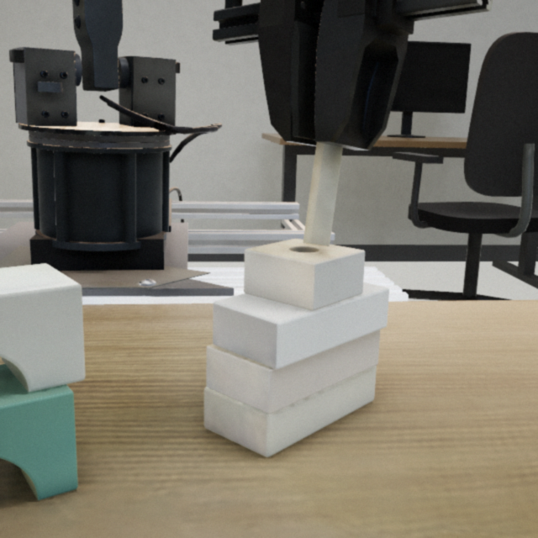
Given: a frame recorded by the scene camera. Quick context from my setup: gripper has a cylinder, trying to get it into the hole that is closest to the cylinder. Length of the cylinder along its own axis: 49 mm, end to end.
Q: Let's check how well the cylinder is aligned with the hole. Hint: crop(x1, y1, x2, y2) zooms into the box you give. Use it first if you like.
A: crop(250, 120, 400, 270)
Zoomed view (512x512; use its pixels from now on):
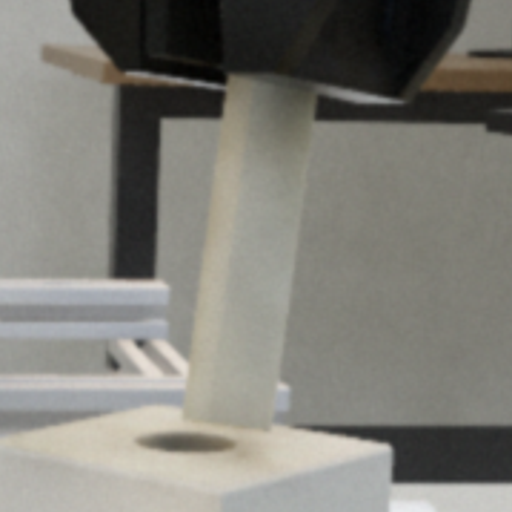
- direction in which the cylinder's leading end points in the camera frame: [-0.13, 0.99, 0.03]
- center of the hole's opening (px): (186, 441)

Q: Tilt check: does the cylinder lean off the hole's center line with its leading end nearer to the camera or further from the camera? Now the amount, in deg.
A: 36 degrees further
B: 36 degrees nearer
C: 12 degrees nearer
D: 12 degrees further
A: C

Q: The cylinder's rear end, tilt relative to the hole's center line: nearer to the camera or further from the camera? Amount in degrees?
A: 12 degrees further
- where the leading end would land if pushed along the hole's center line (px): (225, 449)
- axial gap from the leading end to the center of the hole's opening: 2.4 mm
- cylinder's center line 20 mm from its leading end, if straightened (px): (234, 217)

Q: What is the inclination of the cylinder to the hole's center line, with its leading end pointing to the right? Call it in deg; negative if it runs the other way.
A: -6

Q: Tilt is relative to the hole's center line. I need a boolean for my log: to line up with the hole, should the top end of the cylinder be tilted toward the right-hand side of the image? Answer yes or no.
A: no
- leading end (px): (226, 425)
